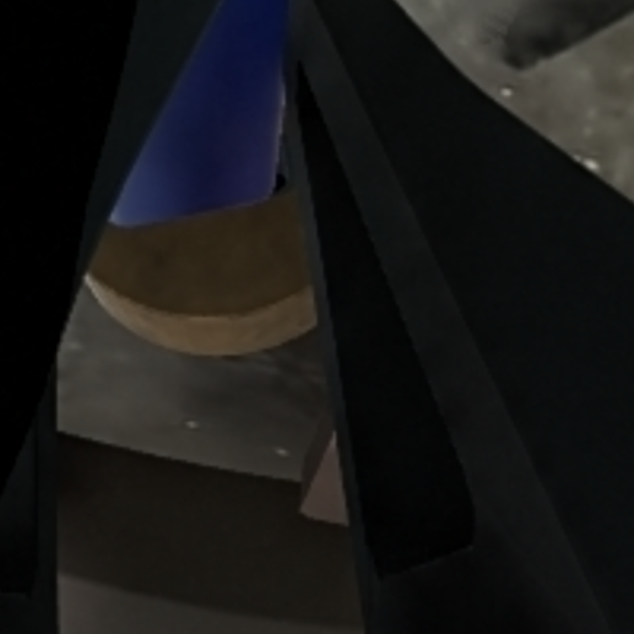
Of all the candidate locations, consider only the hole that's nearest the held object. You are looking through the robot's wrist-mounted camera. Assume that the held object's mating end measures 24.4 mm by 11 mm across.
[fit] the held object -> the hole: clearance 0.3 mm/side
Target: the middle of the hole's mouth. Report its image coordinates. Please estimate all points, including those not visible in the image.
(213,167)
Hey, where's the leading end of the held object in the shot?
(186,186)
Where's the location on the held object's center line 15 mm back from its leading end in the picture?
(183,143)
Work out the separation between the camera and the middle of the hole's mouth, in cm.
15.4 cm
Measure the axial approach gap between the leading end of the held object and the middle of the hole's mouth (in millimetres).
20.2
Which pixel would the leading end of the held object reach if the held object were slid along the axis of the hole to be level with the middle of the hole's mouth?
(202,245)
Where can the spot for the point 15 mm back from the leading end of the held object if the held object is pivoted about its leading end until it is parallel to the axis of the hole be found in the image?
(171,131)
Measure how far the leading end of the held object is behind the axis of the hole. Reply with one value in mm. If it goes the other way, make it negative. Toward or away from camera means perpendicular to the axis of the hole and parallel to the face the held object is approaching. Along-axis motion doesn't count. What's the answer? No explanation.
-14.3
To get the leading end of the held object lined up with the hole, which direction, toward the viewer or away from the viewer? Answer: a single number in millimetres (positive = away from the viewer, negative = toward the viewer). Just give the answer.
14.3
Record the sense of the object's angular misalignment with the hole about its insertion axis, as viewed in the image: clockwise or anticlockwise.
anticlockwise
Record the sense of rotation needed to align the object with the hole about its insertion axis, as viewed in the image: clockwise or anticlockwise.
clockwise
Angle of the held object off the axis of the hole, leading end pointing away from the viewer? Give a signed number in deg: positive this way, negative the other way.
8
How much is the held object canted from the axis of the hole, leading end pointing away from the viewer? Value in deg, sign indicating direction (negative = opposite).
8
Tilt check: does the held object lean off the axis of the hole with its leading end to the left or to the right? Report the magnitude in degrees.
4° left
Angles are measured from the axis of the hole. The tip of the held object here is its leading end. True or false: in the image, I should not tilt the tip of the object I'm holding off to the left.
True
